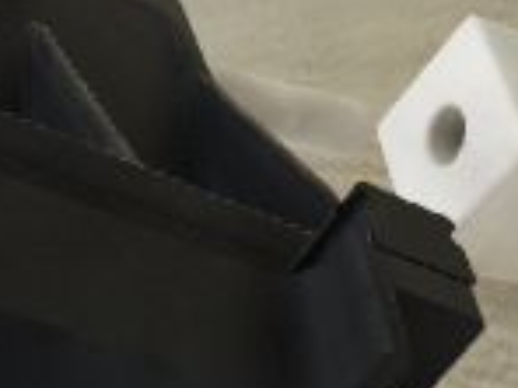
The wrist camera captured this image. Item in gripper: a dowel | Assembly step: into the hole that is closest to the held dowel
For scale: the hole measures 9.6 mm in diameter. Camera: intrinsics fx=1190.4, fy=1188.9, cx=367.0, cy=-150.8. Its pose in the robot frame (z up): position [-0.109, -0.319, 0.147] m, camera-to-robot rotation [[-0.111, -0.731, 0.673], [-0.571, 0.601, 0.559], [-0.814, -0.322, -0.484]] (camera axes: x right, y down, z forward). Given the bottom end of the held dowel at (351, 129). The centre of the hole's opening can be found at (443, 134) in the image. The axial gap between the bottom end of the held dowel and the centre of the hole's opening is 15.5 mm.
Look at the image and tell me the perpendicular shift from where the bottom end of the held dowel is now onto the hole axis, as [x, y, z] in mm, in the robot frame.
[0.8, -3.8, 0.0]

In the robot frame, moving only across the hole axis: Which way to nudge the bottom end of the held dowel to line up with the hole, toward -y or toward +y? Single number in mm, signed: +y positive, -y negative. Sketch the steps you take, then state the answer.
Move toward the bottom of the picture ≈ -2.9 mm, along [-0.81, 0.59, 0.00]
Move away from the viewer ≈ -2.6 mm, along [0.59, 0.81, 0.00]
y: -2.9 × 0.59 + -2.6 × 0.81 = -3.8 mm
=> -3.8

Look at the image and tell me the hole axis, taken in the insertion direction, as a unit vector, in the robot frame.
[0.00, 0.00, -1.00]

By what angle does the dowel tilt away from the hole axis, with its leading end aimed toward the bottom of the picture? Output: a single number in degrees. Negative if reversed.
-1

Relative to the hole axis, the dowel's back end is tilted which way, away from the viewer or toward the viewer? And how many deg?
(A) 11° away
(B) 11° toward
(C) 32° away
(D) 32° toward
B

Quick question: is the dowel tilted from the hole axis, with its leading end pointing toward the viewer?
no

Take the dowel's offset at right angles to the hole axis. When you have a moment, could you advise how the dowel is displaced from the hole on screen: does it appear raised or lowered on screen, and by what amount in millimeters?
Lowered, 2.9 mm

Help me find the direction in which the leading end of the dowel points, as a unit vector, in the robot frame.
[0.12, 0.15, -0.98]
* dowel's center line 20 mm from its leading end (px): (254, 106)
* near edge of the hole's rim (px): (462, 139)
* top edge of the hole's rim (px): (450, 102)
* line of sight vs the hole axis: 53°
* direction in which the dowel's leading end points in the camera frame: [0.70, 0.32, 0.64]
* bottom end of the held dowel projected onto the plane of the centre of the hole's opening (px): (429, 149)
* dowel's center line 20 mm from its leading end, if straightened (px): (241, 101)
